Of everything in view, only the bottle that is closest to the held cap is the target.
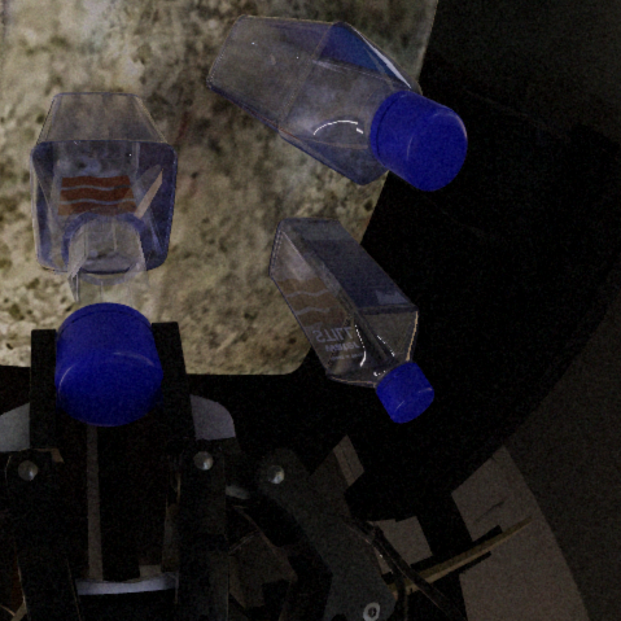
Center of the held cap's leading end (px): (105, 344)
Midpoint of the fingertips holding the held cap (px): (105, 338)
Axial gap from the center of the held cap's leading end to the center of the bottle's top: 10.4 mm
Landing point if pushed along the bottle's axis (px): (103, 323)
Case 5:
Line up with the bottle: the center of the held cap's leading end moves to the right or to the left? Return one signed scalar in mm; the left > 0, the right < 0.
-2.8
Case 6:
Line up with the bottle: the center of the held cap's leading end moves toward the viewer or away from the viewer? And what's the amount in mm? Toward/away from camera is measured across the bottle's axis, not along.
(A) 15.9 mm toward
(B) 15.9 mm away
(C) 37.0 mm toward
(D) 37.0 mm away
A
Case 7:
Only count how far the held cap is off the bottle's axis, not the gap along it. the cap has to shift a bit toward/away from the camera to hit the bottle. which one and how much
toward, 15.9 mm
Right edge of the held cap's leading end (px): (155, 339)
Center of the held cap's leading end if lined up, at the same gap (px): (111, 304)
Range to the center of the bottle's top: 13.1 cm
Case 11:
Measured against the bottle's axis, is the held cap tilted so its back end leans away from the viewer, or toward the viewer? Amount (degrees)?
Toward, 5°
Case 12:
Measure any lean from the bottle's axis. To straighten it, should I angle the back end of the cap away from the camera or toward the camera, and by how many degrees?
Away from the camera, 5 degrees
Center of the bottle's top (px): (109, 283)
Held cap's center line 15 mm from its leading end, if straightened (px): (108, 380)
